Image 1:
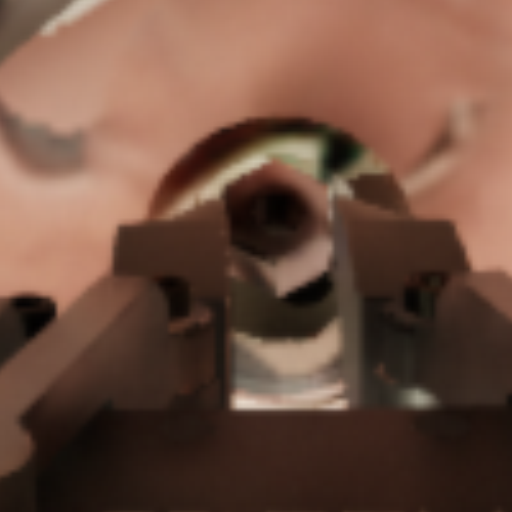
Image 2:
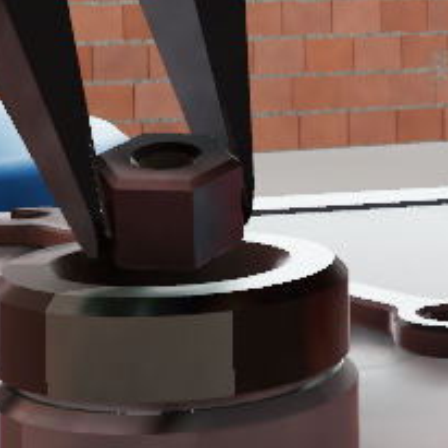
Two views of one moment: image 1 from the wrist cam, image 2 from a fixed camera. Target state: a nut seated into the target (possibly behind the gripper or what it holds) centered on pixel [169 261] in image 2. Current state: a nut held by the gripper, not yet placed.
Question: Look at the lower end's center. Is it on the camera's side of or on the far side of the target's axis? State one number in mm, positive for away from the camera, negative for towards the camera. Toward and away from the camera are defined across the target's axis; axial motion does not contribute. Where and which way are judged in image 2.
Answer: 0.1
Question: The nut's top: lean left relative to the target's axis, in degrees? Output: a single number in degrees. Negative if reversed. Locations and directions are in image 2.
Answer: 1
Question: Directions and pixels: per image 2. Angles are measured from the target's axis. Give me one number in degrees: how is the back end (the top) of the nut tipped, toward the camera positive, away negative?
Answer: +16°
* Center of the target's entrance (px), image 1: (277,248)
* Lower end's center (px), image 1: (275,246)
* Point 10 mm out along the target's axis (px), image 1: (270,231)
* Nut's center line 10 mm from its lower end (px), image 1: (276,209)
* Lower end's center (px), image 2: (169,242)
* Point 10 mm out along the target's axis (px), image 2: (167,167)
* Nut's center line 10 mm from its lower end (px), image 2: (165,155)
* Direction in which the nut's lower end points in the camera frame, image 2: [0.00, 0.95, 0.30]
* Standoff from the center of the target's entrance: 1.9 mm
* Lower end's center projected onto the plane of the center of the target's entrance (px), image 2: (170,261)
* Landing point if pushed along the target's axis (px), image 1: (276,249)
